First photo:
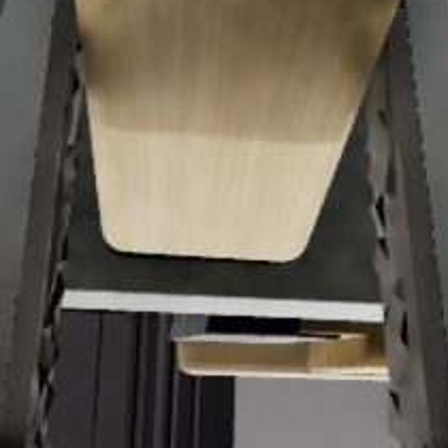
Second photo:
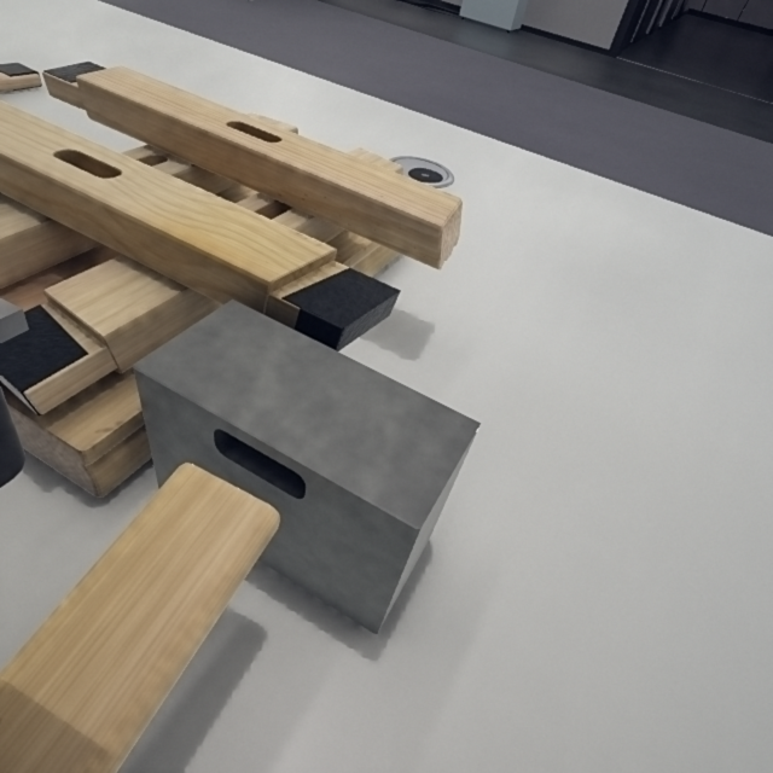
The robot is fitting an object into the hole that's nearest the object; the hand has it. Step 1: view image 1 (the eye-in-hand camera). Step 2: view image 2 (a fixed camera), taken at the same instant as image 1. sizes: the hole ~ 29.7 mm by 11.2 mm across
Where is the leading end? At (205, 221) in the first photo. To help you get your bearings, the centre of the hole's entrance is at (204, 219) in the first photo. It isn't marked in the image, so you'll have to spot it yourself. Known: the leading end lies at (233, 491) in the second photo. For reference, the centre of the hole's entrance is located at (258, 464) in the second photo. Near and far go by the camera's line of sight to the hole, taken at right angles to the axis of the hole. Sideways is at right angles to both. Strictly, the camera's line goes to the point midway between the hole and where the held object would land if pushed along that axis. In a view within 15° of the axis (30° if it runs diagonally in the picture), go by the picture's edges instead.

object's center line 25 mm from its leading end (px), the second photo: (163, 582)
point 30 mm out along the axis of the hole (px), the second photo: (173, 551)
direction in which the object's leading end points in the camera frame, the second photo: [0.43, -0.67, 0.60]
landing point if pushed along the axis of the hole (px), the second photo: (261, 462)
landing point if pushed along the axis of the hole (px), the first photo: (198, 230)
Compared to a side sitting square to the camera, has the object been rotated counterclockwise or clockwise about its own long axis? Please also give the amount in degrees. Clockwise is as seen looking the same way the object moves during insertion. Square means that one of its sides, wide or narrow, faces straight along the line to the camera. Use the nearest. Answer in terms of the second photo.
20.6 degrees counterclockwise
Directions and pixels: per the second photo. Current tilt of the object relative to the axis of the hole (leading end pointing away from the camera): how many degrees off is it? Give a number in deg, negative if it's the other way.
-5.6
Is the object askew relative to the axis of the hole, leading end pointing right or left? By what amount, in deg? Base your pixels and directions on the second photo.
6.7 degrees left
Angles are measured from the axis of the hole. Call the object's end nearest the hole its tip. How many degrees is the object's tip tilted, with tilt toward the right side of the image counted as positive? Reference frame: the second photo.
-6.7°
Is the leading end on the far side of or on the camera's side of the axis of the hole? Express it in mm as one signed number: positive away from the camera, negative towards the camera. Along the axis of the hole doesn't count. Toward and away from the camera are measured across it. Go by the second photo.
-1.7
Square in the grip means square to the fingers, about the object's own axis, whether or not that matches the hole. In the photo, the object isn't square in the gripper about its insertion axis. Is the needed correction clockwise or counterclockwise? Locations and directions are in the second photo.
Counterclockwise
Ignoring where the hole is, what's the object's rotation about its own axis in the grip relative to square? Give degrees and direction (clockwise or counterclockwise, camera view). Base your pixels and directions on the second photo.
2.0° clockwise
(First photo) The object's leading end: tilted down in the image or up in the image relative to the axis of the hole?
down
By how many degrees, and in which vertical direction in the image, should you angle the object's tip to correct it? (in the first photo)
8.0° up
